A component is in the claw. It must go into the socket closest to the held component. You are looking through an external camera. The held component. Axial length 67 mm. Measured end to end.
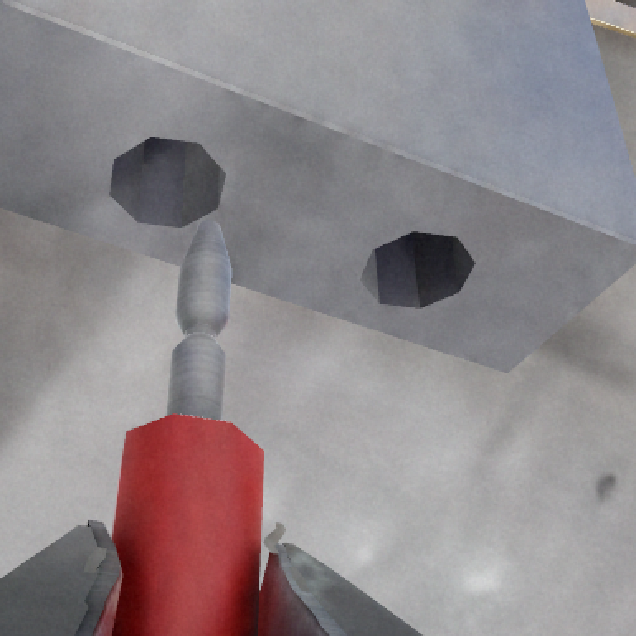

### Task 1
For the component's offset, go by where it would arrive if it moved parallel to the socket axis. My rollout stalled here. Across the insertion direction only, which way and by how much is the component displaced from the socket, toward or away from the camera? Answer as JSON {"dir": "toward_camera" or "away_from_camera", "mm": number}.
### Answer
{"dir": "toward_camera", "mm": 10}
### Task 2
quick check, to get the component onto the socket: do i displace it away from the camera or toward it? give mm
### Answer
away from the camera, 10 mm
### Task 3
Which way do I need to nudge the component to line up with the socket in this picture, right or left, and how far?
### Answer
Left, 6 mm
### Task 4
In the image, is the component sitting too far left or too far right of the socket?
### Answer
Right
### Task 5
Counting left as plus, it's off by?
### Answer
-6 mm
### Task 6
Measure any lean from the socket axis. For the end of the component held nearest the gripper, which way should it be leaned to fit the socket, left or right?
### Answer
right
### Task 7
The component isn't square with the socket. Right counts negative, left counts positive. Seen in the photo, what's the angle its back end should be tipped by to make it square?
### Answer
-1.9°
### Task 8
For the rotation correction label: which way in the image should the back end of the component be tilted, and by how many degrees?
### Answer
Right, 1.9°
